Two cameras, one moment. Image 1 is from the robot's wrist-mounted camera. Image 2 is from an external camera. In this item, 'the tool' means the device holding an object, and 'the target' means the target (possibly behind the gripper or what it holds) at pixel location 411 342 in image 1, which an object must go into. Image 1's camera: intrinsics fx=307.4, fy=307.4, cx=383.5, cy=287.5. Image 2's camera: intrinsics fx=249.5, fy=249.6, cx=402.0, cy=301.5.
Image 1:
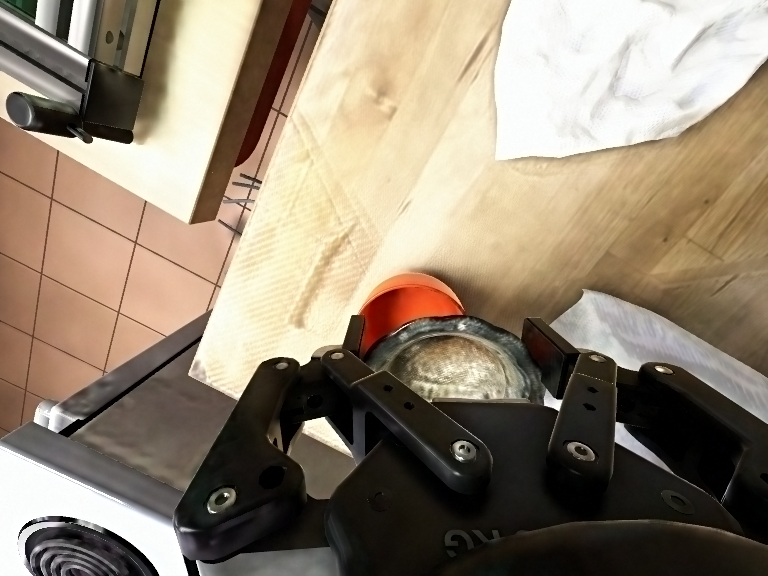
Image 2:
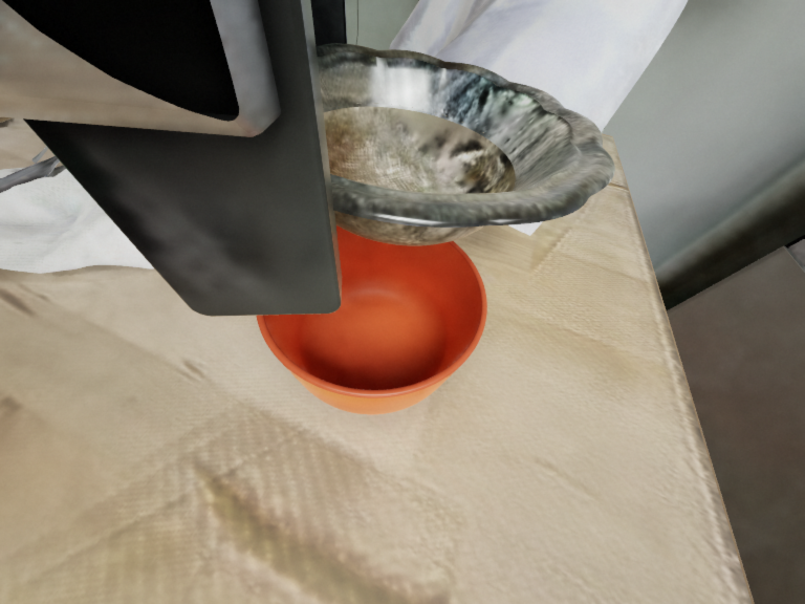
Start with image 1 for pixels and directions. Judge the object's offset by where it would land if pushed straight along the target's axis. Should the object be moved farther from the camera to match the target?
No
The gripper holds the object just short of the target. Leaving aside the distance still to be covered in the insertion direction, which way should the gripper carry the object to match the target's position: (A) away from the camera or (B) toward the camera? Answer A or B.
B
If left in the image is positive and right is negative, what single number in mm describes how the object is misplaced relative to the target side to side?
-16.8 mm
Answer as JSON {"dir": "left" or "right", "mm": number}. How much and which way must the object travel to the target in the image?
{"dir": "left", "mm": 16.8}
